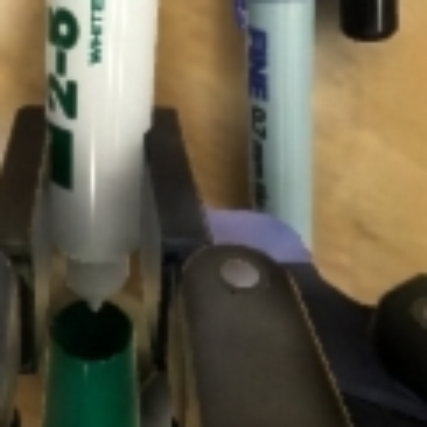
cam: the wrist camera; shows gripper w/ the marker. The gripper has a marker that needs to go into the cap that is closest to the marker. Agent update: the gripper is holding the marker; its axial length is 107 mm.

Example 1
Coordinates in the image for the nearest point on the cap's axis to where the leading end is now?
(92, 316)
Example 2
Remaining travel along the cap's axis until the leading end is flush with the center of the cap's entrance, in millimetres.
2.6 mm
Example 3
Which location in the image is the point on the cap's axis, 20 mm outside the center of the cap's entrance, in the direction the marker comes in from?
(94, 230)
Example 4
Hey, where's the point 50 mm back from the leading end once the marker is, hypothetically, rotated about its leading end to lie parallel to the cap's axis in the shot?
(102, 46)
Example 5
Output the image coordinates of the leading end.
(94, 309)
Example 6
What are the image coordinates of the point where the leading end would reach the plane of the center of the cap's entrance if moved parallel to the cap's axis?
(94, 321)
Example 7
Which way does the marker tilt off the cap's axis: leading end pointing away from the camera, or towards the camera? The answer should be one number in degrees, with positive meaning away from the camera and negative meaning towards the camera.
0
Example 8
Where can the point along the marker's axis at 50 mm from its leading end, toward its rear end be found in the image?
(104, 46)
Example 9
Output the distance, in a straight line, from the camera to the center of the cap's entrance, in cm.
11.7 cm
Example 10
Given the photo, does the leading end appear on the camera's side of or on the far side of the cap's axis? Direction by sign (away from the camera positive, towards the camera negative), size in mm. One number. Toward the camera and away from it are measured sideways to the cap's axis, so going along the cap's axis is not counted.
1.8
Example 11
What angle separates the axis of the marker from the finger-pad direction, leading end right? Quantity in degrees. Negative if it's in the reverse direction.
-1
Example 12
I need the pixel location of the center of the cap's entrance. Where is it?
(91, 328)
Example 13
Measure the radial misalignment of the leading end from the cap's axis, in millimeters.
1.8 mm
